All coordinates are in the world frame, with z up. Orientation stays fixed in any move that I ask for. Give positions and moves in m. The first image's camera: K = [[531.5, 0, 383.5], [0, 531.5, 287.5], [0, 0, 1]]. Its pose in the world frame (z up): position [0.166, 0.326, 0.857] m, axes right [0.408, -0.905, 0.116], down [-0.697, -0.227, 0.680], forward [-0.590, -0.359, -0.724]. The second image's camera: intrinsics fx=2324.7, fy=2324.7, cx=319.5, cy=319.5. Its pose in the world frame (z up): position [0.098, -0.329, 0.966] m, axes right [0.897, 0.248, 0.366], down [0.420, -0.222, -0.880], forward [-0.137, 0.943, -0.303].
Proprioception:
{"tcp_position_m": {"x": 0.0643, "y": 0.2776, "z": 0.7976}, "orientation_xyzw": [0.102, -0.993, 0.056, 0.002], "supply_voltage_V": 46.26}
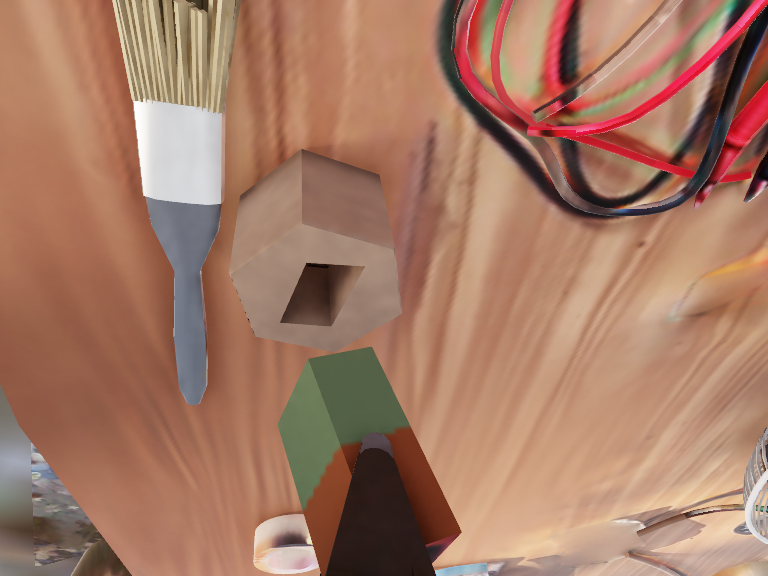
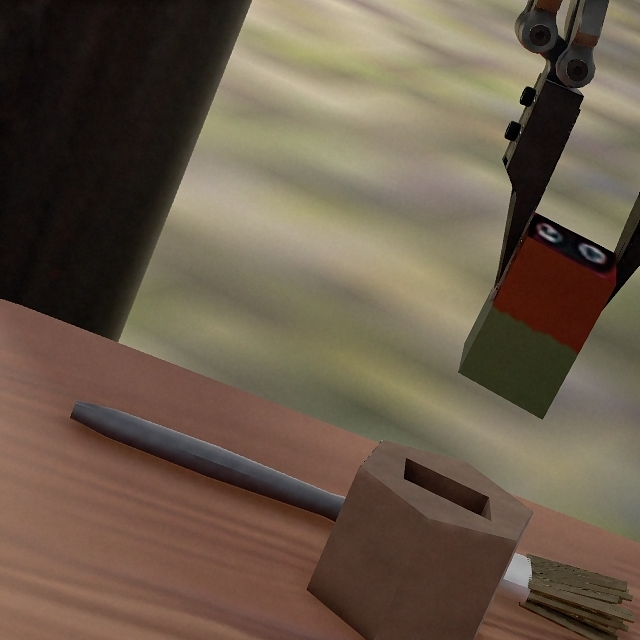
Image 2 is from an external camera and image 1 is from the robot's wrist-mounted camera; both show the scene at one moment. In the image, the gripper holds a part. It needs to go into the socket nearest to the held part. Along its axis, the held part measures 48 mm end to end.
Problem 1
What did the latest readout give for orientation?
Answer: [0.102, -0.993, 0.056, 0.002]

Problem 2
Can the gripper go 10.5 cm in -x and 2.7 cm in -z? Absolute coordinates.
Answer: {"x": -0.0407, "y": 0.2776, "z": 0.7706}
